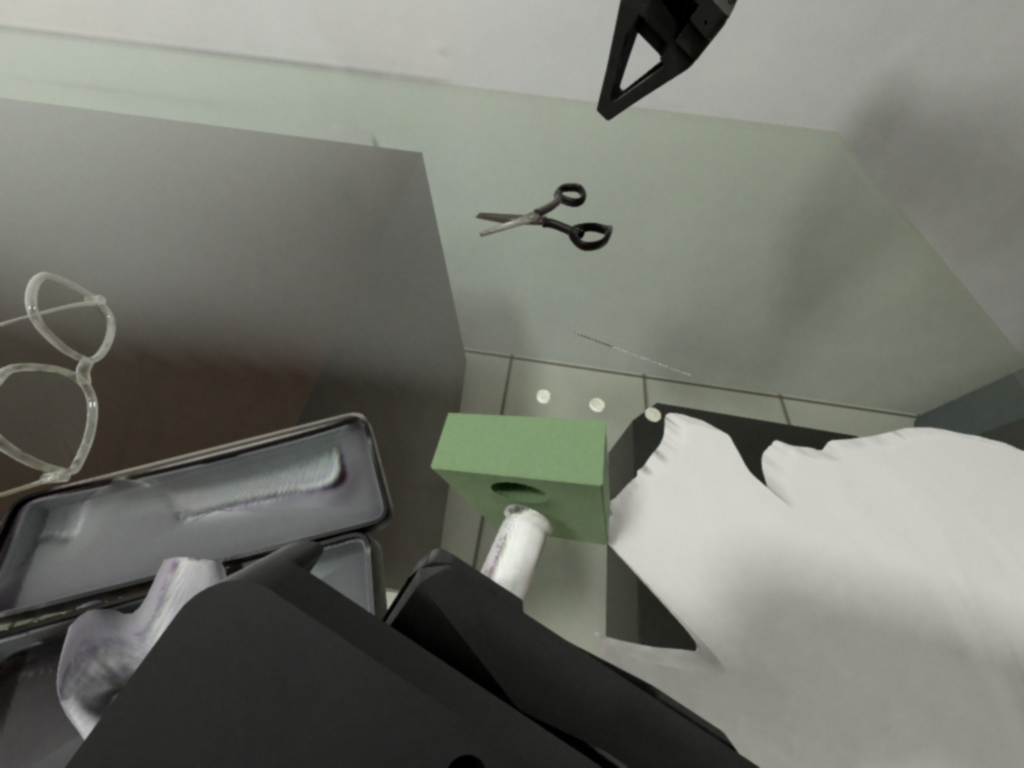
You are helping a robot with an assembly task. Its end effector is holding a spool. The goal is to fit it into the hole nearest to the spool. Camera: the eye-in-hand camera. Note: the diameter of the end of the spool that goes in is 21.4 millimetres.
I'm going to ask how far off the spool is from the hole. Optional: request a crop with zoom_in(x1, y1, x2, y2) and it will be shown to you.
zoom_in(470, 460, 630, 620)
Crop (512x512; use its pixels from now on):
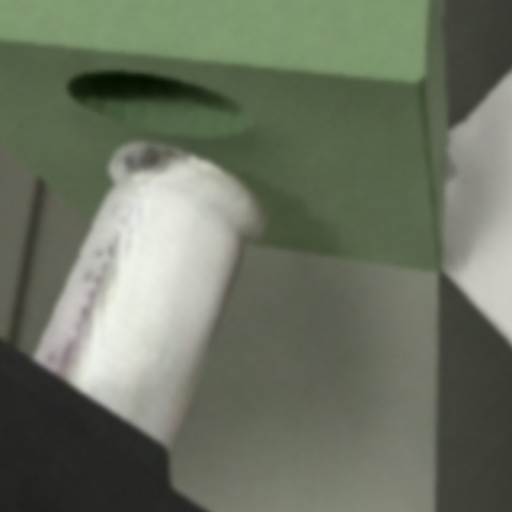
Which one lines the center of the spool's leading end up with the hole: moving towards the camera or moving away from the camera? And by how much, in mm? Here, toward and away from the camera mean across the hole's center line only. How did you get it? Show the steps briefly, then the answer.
Leading end at (192, 180), hole at (158, 105)
Gap along the axis ≈ 4.7 mm
Pushed straight in, it lands at (198, 145)
Its miss has a component of 30.9 px away from the camera
Scale that way ≈ 2.16 px/mm
Offset = 30.9 / 2.16 = 14.3 mm
Answer: towards, 14.3 mm
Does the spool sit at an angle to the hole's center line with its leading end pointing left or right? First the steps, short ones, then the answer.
Leading end at (192, 180)
20 mm back along its center line: (132, 334)
If it were straight, that would be at (166, 347)
The difference has a component of 35.6 px left
At about 8.19 px/mm, that's 35.6 / 8.19 = 4.3 mm
Its rear end leans asin(4.3 / 20) = 12° that way, so its leading end points right
Answer: right
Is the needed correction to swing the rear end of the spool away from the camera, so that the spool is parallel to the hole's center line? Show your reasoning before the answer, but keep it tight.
If it were straight, the spool would be seen about 77° from end-on
It's seen about 74° from end-on
Its rear end leans 77 - 74 = 3° towards the camera, so its leading end points away from the camera
Answer: yes
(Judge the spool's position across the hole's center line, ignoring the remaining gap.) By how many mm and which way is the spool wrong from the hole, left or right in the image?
5.9 mm right
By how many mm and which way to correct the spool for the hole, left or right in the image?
5.9 mm left
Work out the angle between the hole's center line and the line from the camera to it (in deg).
74 deg
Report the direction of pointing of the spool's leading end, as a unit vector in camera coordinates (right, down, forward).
[0.40, -0.73, 0.55]
